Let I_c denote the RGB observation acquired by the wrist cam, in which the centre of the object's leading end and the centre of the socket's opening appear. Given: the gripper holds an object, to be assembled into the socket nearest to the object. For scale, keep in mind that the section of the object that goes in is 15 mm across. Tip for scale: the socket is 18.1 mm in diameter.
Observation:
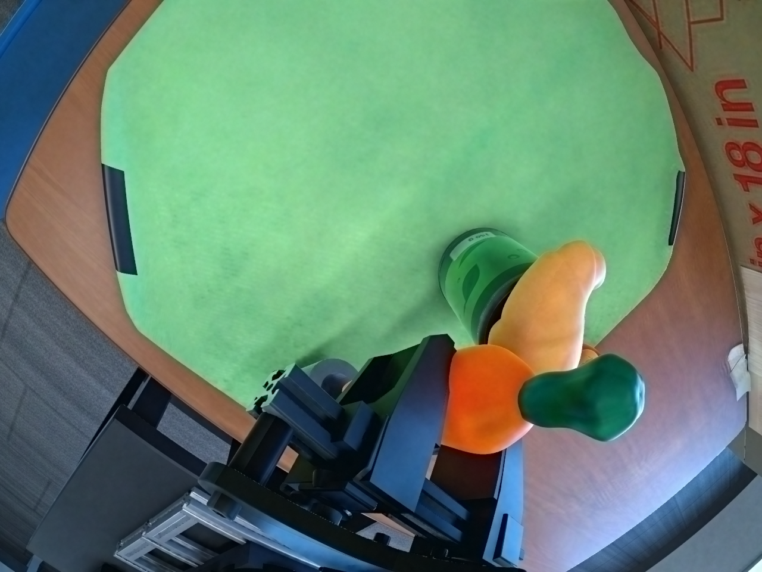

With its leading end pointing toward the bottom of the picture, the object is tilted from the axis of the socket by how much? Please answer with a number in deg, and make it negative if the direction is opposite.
-8
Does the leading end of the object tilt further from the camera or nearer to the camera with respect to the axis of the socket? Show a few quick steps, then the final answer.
Leading end at (347, 391)
50 mm back along its center line: (418, 393)
If it were straight, that would be at (432, 367)
The difference has a component of 17.8 px nearer to the camera
At about 2.01 px/mm, that's 17.8 / 2.01 = 8.9 mm
Its tail end leans asin(8.9 / 50) = 10° that way, so its leading end points further from the camera
So: Further
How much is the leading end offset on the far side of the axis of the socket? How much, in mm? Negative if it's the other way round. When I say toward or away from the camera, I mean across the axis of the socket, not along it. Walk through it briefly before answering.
Leading end at (347, 391), socket at (338, 393)
Gap along the axis ≈ 1.9 mm
Pushed straight in, it lands at (344, 391)
Its miss has a component of 6.2 px further from the camera
Scale that way ≈ 1.86 px/mm
Offset = 6.2 / 1.86 = 3.3 mm
So: 3.3
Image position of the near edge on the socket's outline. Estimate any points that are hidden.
(321, 397)
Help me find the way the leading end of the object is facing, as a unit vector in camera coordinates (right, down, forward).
[-0.54, 0.21, 0.82]
